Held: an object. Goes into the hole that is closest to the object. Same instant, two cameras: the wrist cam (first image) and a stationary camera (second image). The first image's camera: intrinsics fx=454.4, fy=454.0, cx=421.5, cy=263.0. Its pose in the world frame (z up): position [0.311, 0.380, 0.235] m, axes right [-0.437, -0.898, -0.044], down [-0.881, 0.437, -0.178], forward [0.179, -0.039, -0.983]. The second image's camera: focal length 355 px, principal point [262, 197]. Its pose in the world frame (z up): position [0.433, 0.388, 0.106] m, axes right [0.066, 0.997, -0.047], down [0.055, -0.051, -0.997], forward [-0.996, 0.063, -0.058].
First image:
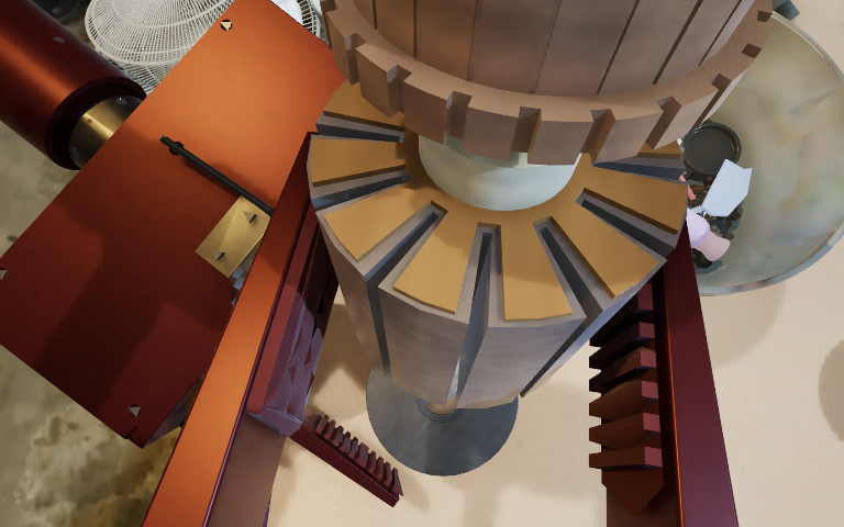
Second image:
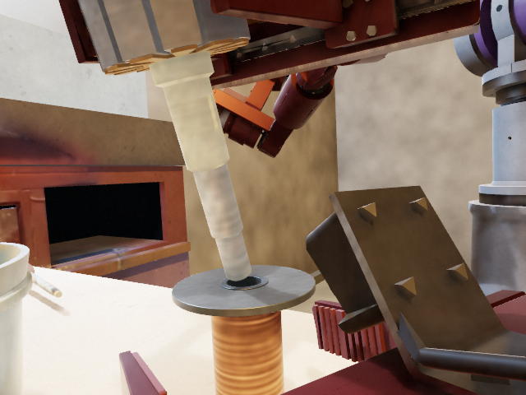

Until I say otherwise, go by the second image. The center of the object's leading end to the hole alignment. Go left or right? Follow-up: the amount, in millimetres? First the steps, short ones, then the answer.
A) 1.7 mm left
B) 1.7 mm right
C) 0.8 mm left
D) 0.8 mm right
Leading end at [239, 275], hole at [244, 281]
Gap along the axis ≈ 3.4 mm
Pushed straight in, it lands at [240, 283]
Its miss has a component of 4.4 px left
Scale that way ≈ 2.58 px/mm
Offset = 4.4 / 2.58 = 1.7 mm
Answer: B
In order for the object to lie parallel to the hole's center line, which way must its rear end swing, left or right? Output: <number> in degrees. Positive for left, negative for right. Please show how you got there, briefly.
Leading end at [239, 275]
50 mm back along its center line: [204, 149]
If it were straight, that would be at [232, 143]
The difference has a component of 26.8 px left
At about 2.82 px/mm, that's 26.8 / 2.82 = 9.5 mm
Its rear end leans asin(9.5 / 50) = 11° that way, so its leading end points right
Answer: -11
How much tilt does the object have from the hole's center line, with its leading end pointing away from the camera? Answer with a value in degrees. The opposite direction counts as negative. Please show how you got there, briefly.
If it were straight, the object would be seen about 75° from end-on
It's seen about 60° from end-on
Its rear end leans 75 - 60 = 15° towards the camera, so its leading end points away from the camera
Answer: 15
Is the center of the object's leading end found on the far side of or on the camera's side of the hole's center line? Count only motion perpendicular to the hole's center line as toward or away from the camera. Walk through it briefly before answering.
Leading end at [239, 275], hole at [244, 281]
Gap along the axis ≈ 3.4 mm
Pushed straight in, it lands at [240, 283]
Its miss has a component of 1.9 px towards the camera
Scale that way ≈ 0.76 px/mm
Offset = 1.9 / 0.76 = 2.5 mm
Answer: camera's side
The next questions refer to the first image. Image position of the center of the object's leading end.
[442, 387]
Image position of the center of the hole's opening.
[441, 395]
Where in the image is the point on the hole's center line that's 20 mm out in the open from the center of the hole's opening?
[441, 401]
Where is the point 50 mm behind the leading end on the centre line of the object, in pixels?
[453, 340]
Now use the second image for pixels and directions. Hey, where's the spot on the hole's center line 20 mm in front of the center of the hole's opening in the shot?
[241, 230]
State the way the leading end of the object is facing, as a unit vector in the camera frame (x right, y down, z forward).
[0.22, 0.92, 0.33]
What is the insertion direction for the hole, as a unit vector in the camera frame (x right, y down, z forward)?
[0.05, 1.00, 0.06]
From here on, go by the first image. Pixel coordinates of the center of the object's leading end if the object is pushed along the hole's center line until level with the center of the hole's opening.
[442, 386]
